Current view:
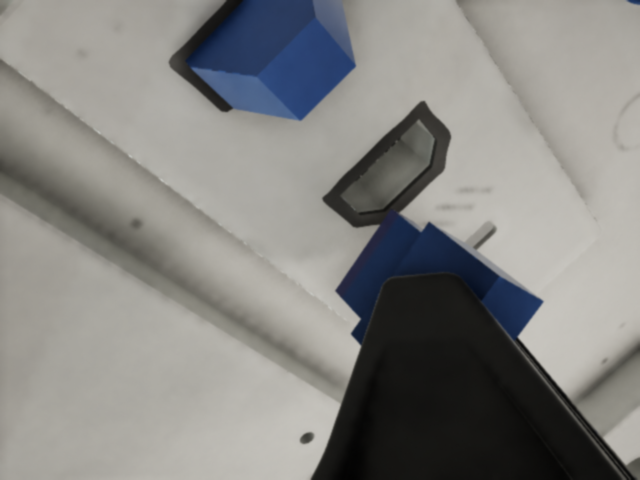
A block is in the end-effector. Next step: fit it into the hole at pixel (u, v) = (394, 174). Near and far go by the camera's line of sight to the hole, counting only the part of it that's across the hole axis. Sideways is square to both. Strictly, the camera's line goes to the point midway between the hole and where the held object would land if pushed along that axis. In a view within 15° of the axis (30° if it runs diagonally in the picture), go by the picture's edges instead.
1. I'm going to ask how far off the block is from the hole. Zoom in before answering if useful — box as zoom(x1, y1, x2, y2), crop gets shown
zoom(190, 60, 520, 390)
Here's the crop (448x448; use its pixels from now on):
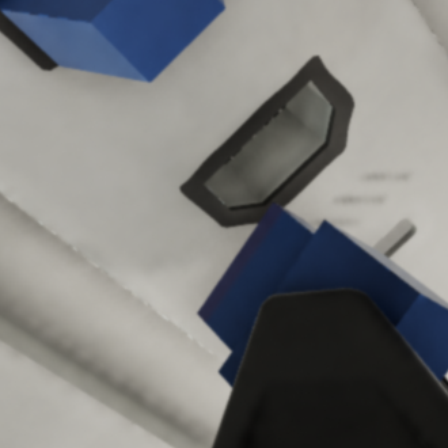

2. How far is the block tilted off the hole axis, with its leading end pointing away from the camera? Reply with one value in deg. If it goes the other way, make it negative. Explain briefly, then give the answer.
If it were straight, the block would be seen about 45° from end-on
It's seen about 45° from end-on
Its rear end leans 45 - 45 = 0°
So: 0

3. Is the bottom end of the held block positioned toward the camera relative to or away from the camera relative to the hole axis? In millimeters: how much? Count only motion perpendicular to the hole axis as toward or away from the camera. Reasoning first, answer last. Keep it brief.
Leading end at [255, 268], hole at [277, 154]
Gap along the axis ≈ 8.7 mm
Pushed straight in, it lands at [224, 231]
Its miss has a component of 21.6 px away from the camera
Scale that way ≈ 5.8 px/mm
Offset = 21.6 / 5.8 = 3.7 mm
So: 3.7 mm away

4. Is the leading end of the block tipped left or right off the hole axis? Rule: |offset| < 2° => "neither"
Left

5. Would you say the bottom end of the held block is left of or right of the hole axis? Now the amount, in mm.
11.6 mm left

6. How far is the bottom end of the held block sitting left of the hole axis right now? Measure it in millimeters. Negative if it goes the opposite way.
11.6
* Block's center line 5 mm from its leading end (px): [277, 289]
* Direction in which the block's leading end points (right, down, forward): [-0.46, -0.46, 0.75]
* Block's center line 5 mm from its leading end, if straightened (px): [274, 291]
